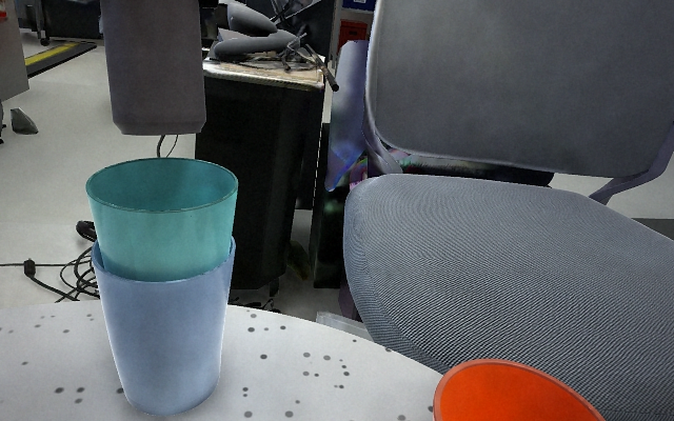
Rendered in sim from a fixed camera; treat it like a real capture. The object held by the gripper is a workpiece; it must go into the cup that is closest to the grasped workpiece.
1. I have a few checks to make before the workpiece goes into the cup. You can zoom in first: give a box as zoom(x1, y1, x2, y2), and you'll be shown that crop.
zoom(30, 0, 330, 300)
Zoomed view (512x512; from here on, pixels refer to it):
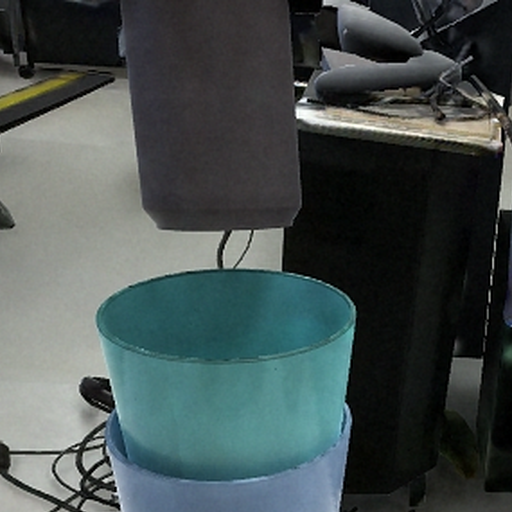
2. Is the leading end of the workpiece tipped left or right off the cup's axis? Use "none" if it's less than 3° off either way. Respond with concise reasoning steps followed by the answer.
Leading end at [226, 226]
30 mm back along its center line: [211, 57]
If it were straight, that would be at [218, 57]
The difference has a component of 7.0 px left
At about 6.14 px/mm, that's 7.0 / 6.14 = 1.1 mm
Its tail end leans asin(1.1 / 30) = 2° that way, so its leading end points right
Final answer: none
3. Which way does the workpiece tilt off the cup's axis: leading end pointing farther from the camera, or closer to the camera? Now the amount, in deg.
Closer, 14°
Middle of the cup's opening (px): [232, 310]
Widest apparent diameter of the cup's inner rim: 247 px
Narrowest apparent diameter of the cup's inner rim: 92 px
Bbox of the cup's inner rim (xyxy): [103, 269, 350, 362]
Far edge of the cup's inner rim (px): [230, 269]
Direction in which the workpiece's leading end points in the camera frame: [0.00, 0.97, 0.23]
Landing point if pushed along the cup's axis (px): [230, 310]
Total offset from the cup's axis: 0.6 mm
